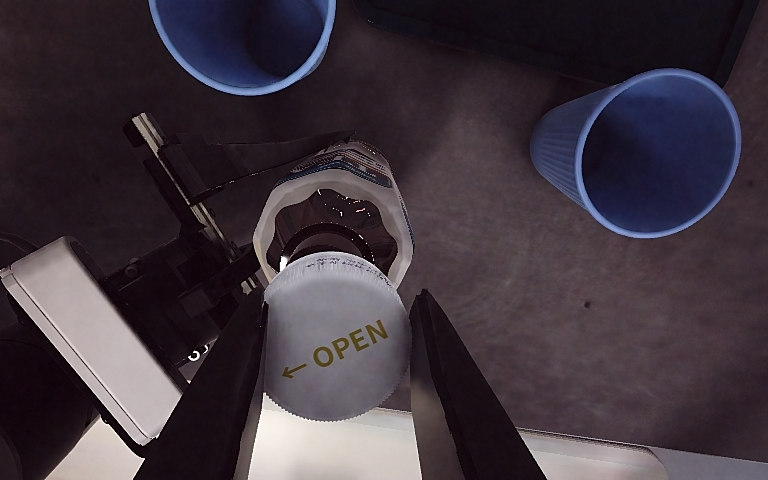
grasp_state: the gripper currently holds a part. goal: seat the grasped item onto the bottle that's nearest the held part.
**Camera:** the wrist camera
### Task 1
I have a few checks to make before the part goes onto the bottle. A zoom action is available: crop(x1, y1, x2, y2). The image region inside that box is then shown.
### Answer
crop(130, 110, 440, 420)
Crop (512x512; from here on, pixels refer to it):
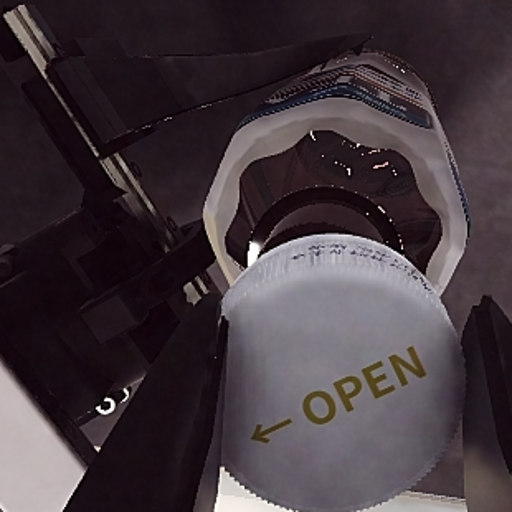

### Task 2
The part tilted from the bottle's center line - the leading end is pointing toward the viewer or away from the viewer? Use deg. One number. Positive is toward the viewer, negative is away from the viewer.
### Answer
-6

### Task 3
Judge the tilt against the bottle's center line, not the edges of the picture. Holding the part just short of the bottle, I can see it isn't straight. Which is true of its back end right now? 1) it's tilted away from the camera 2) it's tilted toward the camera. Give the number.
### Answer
2

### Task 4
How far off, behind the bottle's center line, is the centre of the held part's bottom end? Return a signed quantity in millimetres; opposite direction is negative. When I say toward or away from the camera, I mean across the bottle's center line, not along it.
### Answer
-7.5

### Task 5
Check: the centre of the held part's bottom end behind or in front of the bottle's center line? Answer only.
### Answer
In front

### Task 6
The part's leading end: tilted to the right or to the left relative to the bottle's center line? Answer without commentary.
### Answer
Left

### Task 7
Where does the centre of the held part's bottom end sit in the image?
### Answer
(331, 346)

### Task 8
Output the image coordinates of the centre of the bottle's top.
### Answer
(318, 287)

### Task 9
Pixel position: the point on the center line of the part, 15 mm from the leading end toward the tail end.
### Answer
(335, 395)

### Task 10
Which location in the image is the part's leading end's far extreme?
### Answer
(306, 452)

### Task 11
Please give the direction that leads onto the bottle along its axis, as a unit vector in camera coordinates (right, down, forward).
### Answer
[-0.03, -0.26, 0.96]

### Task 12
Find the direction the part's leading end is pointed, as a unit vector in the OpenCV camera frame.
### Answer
[-0.14, -0.19, 0.97]

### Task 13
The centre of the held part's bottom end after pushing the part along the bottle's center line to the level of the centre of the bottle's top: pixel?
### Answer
(349, 253)

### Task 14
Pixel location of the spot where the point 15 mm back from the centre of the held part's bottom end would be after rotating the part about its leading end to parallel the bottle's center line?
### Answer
(319, 405)
